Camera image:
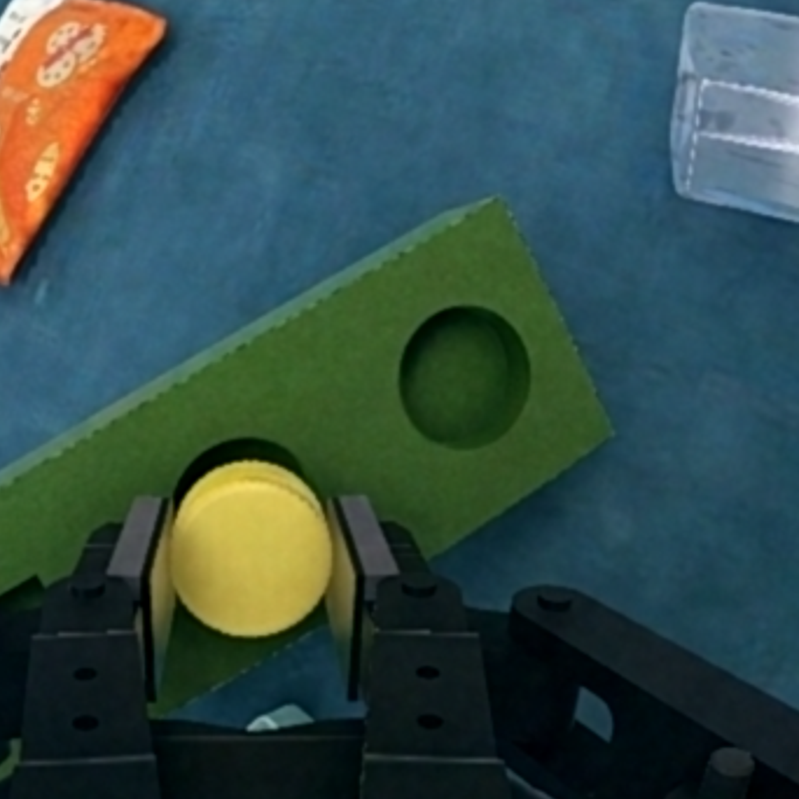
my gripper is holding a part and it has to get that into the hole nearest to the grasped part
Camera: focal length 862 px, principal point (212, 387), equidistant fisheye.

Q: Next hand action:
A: Tilt the part's back end 8.5 degrees right, pivoting on its leading end. Move the part 3 mm toward the top of the picture. Then slide it straight in.
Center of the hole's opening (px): (246, 512)
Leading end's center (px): (250, 535)
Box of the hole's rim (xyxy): [170, 437, 320, 584]
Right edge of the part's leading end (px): (325, 534)
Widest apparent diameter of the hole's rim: 152 px
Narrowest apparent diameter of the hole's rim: 145 px
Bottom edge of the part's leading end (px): (249, 606)
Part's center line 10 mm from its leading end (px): (250, 547)
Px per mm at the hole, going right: 4.9
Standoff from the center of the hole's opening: 5 mm
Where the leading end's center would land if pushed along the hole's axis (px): (246, 528)
